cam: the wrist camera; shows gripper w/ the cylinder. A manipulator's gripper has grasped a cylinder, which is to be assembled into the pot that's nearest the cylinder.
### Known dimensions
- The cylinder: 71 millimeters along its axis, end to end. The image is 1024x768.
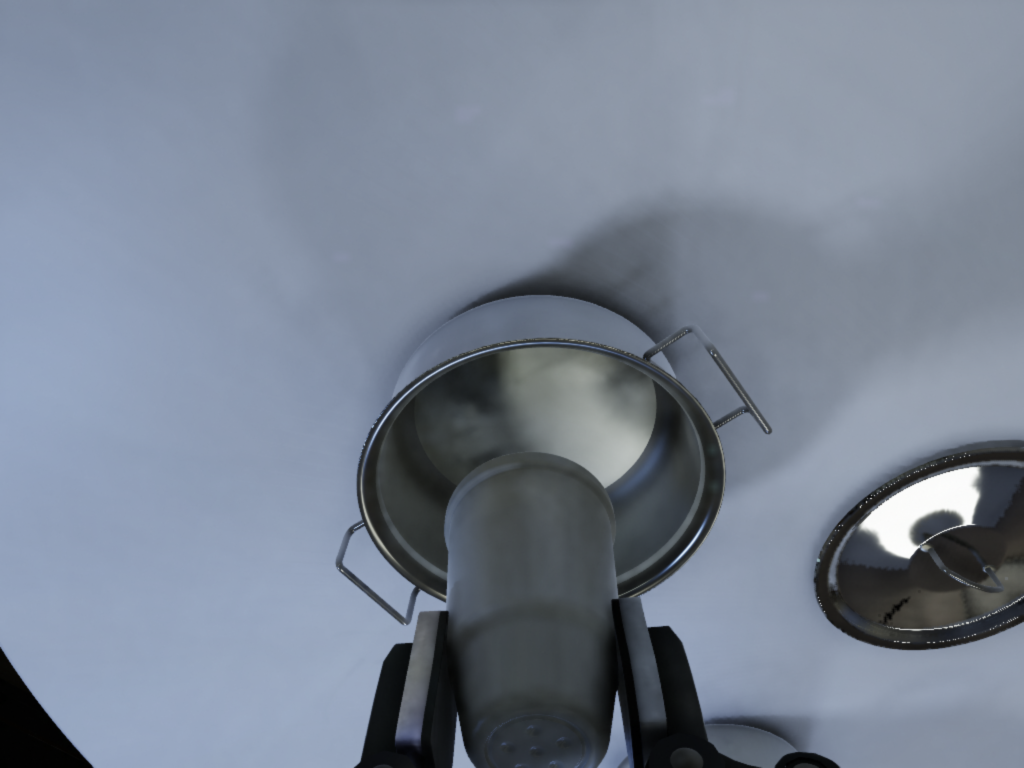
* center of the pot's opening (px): [541, 498]
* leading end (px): [529, 521]
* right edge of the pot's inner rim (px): [717, 488]
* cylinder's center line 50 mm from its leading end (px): [534, 663]
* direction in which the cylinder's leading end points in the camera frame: [0.00, -0.44, 0.90]
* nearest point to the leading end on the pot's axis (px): [541, 506]
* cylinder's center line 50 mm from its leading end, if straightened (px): [537, 682]
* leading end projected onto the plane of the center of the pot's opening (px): [529, 512]

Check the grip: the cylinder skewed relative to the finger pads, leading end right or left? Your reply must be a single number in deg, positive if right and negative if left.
0

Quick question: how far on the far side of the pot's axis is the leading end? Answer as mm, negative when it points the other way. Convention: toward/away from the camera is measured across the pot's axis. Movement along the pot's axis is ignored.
5.2

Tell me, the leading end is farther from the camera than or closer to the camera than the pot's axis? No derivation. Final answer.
farther

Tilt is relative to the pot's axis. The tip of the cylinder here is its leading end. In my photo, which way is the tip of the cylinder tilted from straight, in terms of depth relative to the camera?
Away from the camera
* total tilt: 7°
